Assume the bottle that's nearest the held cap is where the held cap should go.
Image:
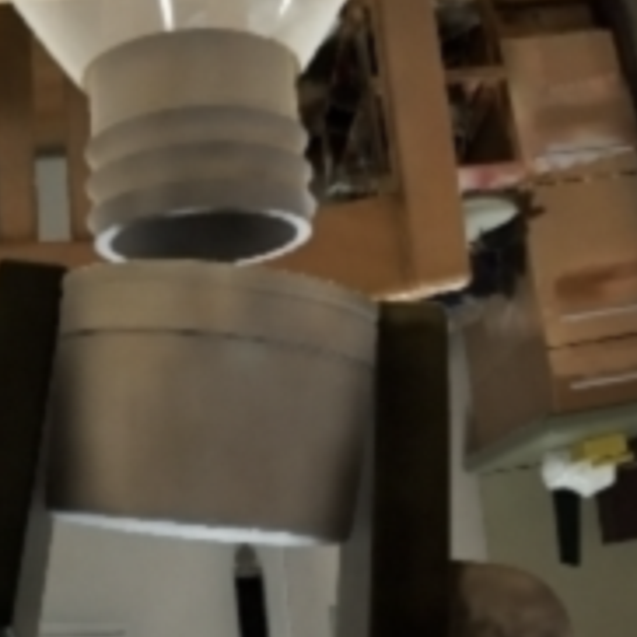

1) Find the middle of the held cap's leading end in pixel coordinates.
(219, 305)
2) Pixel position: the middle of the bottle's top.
(203, 241)
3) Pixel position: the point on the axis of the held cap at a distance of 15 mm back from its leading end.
(205, 450)
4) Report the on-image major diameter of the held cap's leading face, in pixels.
328
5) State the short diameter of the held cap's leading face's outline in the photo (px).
77
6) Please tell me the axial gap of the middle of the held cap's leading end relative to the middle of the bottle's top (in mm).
11.1
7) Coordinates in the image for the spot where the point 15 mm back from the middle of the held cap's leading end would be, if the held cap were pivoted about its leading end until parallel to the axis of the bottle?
(231, 451)
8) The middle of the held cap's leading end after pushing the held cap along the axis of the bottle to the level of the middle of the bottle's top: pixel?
(211, 201)
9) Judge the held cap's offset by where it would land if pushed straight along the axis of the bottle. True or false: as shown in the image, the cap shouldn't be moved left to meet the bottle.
False
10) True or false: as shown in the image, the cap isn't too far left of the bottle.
True
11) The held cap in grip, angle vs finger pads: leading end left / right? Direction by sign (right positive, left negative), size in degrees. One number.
0
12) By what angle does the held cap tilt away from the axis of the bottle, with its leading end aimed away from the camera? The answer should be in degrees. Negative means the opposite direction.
+1
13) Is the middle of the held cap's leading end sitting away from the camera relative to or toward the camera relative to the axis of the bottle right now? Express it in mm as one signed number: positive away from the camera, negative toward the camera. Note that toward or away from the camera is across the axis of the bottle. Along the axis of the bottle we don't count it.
-14.2
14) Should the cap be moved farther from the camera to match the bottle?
Yes
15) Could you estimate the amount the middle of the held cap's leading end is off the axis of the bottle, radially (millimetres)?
14.3
